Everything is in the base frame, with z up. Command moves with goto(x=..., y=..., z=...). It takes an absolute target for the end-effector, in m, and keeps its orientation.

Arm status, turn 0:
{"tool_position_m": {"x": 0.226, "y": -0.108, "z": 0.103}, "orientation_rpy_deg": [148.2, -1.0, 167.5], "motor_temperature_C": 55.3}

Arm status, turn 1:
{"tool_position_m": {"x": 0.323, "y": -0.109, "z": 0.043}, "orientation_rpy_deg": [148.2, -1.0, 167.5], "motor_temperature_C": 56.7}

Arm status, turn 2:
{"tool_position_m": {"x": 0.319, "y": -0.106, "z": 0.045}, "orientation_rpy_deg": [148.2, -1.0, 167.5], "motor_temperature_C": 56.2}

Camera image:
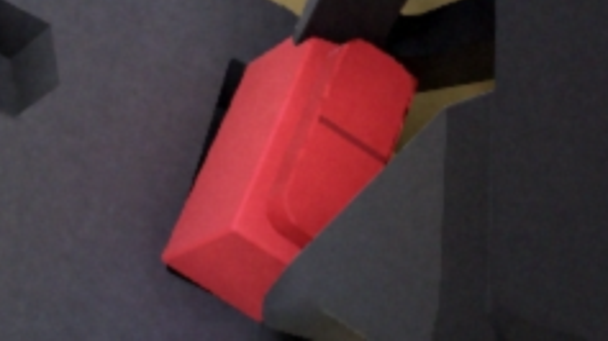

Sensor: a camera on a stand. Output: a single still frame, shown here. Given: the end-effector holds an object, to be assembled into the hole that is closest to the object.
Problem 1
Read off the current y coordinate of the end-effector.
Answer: -0.106
